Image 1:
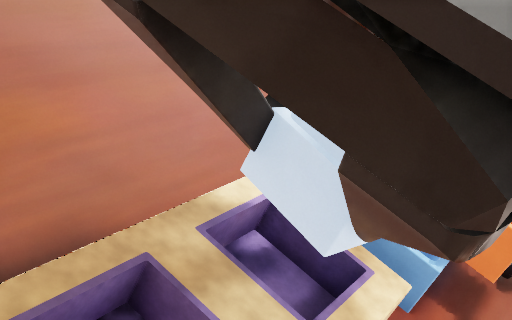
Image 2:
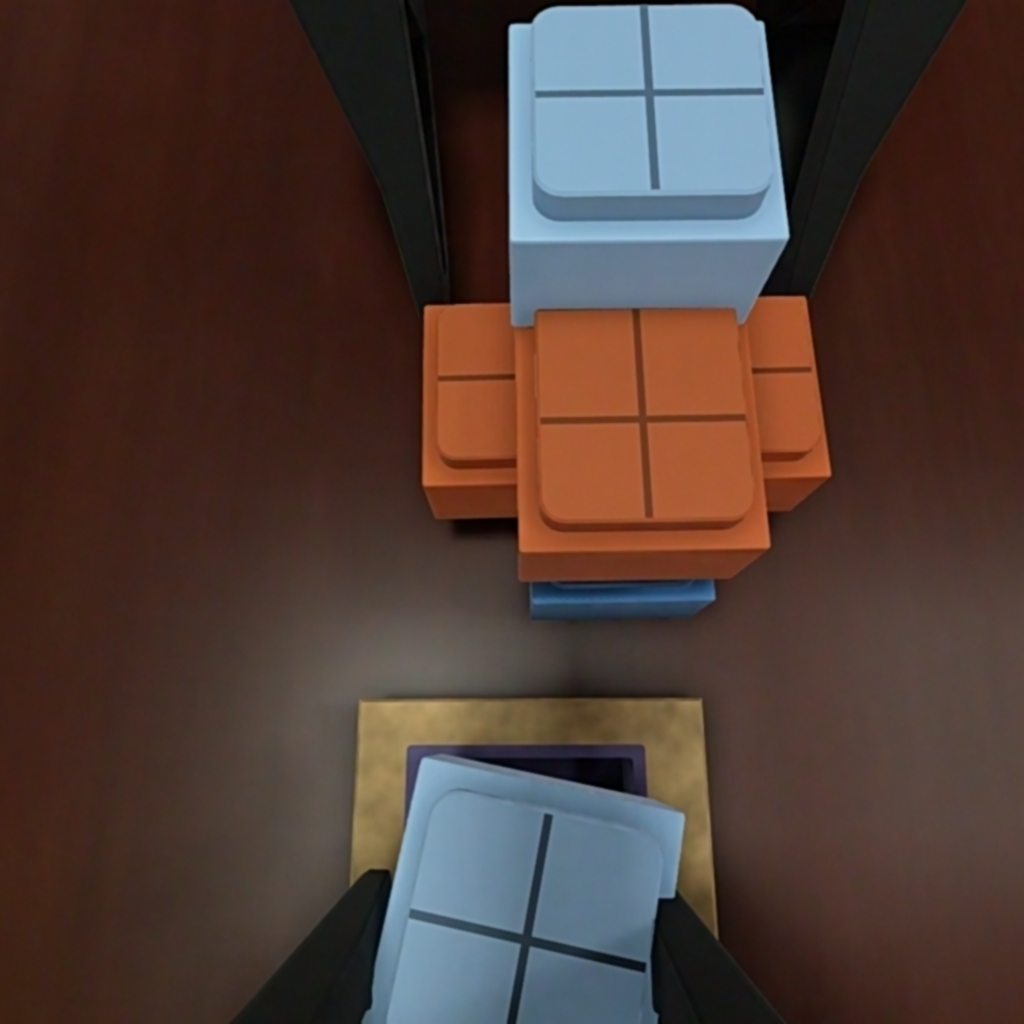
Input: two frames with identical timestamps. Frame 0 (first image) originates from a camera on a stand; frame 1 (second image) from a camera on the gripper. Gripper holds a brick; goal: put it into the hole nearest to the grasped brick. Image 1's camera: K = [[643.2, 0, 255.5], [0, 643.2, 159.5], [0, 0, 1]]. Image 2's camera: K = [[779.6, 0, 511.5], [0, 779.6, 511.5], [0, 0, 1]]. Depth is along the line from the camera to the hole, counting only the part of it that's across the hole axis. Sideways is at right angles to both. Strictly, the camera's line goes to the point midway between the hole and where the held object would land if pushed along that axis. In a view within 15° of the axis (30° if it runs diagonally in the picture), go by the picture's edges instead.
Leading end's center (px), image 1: x=319, y=202
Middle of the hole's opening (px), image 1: x=289, y=251
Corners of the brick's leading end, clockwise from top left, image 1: x=239, y=169, x=315, y=158, x=395, y=233, x=324, y=258
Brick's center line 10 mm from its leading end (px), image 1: x=337, y=172
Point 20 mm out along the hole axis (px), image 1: x=324, y=195
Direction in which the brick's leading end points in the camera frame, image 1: [-0.41, 0.78, 0.47]
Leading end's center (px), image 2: x=526, y=896
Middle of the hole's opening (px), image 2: x=526, y=873
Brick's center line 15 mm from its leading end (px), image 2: x=526, y=921
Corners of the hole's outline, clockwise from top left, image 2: x=419, y=758, x=632, y=757, x=643, y=998, x=412, y=998
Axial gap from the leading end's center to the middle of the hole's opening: 17.7 mm
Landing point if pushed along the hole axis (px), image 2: x=525, y=874
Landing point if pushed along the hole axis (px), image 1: x=289, y=251
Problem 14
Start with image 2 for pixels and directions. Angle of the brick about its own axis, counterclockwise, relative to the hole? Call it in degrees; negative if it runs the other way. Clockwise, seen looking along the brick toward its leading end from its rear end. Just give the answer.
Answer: -11.7
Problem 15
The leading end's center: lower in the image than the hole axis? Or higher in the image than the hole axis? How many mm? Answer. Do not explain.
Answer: Lower, 0.1 mm
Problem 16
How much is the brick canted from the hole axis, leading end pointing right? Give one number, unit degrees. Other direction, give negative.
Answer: 0.4
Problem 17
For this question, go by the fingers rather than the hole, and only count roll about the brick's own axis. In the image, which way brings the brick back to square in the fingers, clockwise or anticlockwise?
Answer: anticlockwise
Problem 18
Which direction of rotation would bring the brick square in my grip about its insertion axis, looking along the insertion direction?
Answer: Counterclockwise
